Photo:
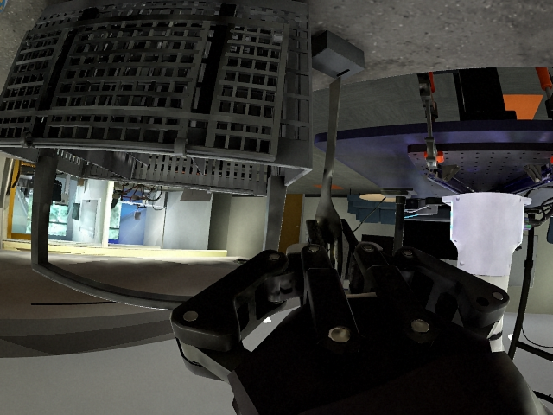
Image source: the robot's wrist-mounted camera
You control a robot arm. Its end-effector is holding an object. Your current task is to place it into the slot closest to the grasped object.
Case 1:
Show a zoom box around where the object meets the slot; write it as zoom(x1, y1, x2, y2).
zoom(300, 40, 410, 150)
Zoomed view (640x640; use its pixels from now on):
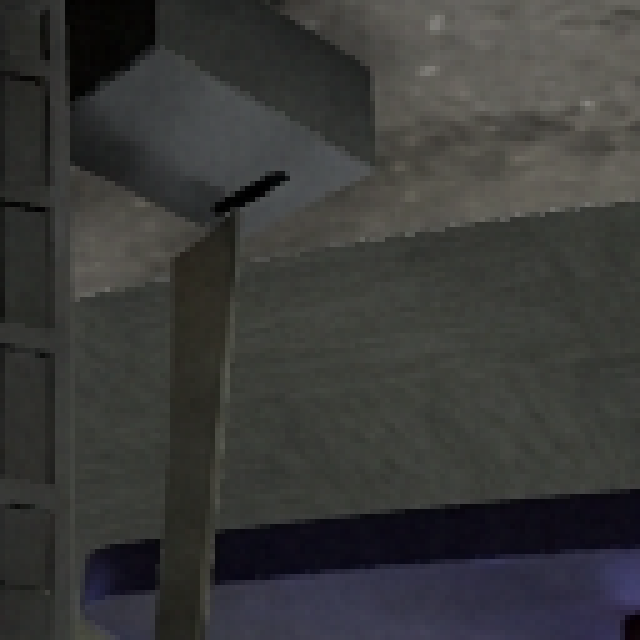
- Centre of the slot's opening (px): [249, 193]
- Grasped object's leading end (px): [207, 236]
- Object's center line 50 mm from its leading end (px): [203, 496]
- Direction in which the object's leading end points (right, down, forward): [0.14, -0.92, 0.37]
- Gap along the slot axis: 4 mm
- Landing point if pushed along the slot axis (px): [207, 214]
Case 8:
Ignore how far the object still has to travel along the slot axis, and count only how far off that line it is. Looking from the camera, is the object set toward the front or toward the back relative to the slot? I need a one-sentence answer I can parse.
It is set toward the back.
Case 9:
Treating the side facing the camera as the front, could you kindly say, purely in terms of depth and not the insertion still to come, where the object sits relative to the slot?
Behind it
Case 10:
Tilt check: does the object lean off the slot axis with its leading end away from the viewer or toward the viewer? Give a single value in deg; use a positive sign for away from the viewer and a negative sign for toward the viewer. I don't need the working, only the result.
+18.0
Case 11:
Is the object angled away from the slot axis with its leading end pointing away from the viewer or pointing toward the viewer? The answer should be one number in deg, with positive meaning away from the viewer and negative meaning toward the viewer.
+18.0
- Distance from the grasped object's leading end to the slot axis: 9 mm
